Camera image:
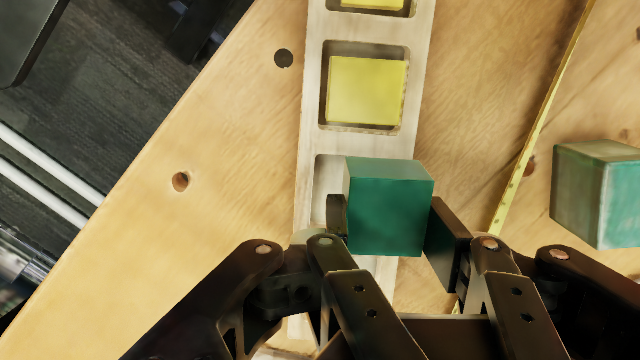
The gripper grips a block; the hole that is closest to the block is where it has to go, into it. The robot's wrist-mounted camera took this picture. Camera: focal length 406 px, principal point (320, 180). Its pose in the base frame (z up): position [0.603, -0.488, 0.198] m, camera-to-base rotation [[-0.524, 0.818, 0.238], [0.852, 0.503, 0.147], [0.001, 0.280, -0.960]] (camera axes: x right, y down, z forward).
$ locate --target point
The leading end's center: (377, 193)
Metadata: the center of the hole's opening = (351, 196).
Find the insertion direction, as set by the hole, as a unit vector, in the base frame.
[0.00, 0.00, -1.00]
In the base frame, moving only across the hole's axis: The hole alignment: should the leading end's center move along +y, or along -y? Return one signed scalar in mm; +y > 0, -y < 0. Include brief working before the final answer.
Move right ≈ -11.8 mm, along [-0.77, 0.64, 0.00]
Move farther from the camera ≈ 2.4 mm, along [0.64, 0.77, 0.00]
y: -11.8 × 0.64 + 2.4 × 0.77 = -5.7 mm
Answer: -5.7
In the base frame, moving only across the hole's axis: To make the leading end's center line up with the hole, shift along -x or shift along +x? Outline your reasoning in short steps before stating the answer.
Move right ≈ -11.8 mm, along [-0.77, 0.64, 0.00]
Move farther from the camera ≈ 2.4 mm, along [0.64, 0.77, 0.00]
x: -11.8 × -0.77 + 2.4 × 0.64 = 10.6 mm
Answer: +x
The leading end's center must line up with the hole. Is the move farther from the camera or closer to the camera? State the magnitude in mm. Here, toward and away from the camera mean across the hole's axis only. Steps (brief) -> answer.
Leading end at (377, 193), hole at (351, 196)
Gap along the axis ≈ 14.3 mm
Pushed straight in, it lands at (373, 184)
Its miss has a component of 4.7 px closer to the camera
Scale that way ≈ 1.99 px/mm
Offset = 4.7 / 1.99 = 2.4 mm
Answer: farther, 2.4 mm
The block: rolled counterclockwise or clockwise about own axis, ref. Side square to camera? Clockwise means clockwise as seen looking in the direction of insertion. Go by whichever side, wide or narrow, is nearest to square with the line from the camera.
clockwise
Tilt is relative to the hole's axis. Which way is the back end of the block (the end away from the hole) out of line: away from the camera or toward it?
Away from the camera
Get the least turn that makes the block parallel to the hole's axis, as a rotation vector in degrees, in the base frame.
[5, -5, 0]
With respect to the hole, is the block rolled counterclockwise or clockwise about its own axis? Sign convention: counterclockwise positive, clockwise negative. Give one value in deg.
+1
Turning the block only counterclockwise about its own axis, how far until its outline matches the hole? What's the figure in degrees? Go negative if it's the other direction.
-1
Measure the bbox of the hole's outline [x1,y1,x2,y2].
[308, 153, 396, 237]
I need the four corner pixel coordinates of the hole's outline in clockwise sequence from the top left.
(314, 153), (396, 159), (385, 237), (308, 231)
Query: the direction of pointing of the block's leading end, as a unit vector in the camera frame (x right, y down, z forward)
[-0.03, -0.38, 0.92]
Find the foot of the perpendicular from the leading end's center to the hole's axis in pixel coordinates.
(353, 206)
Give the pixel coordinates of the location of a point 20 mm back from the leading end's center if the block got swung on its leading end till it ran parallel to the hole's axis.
(384, 209)
